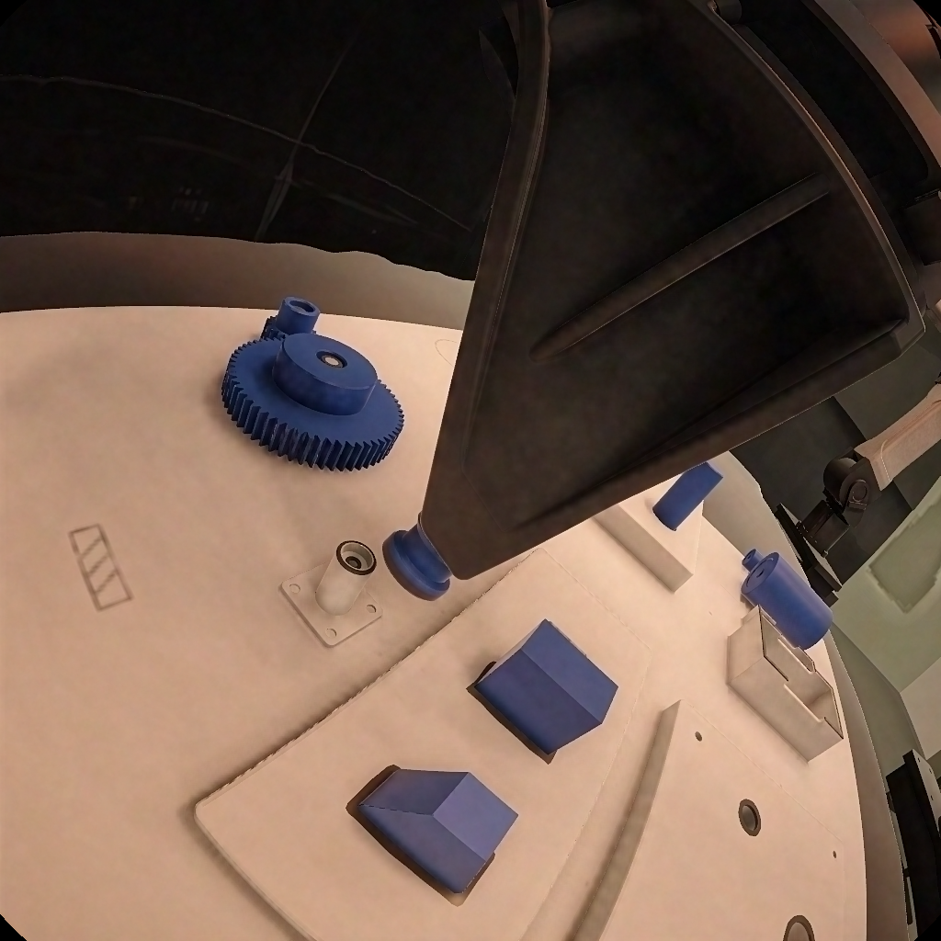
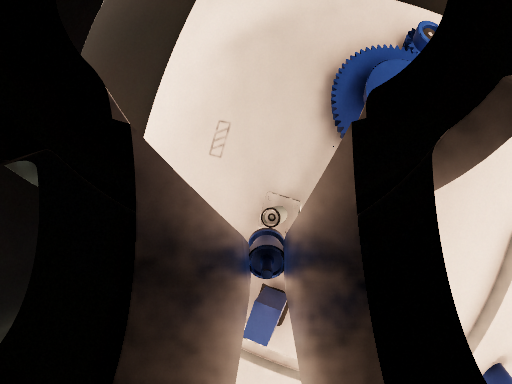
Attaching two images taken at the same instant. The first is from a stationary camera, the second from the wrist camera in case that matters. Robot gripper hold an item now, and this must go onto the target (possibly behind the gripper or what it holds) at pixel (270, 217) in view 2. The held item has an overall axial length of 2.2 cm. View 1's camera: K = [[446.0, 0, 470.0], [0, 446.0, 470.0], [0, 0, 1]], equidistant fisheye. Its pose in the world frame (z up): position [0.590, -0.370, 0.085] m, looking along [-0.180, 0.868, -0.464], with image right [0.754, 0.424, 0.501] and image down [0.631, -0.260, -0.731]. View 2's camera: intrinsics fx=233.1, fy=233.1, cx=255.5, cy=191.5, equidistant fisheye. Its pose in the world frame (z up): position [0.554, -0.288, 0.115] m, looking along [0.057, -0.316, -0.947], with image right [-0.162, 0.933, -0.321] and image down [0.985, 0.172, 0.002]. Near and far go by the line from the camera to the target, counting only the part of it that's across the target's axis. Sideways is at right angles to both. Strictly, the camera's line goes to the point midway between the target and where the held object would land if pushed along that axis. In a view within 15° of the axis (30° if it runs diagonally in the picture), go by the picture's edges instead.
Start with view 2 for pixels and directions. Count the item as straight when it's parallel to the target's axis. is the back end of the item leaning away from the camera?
no

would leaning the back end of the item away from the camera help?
yes

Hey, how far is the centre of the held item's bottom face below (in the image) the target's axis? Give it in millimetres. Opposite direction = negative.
8.4

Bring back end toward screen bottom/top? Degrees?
Toward screen top, 19°
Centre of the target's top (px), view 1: [357, 556]
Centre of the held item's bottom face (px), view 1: [410, 570]
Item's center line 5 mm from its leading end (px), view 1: [429, 554]
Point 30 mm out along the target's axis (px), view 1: [426, 435]
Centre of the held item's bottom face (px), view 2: [266, 244]
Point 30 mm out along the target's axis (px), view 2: [242, 228]
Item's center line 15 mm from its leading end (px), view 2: [266, 262]
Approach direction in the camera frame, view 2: [0.32, 0.00, 0.95]
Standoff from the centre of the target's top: 5.2 mm
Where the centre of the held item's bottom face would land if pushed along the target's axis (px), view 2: [270, 241]
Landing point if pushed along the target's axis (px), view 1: [399, 586]

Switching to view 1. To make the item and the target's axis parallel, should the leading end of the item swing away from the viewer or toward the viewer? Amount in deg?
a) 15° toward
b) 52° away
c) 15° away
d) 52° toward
c

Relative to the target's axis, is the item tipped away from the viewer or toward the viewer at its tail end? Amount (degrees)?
15° away

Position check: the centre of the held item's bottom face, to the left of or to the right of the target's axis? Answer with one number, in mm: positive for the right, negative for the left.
9.9
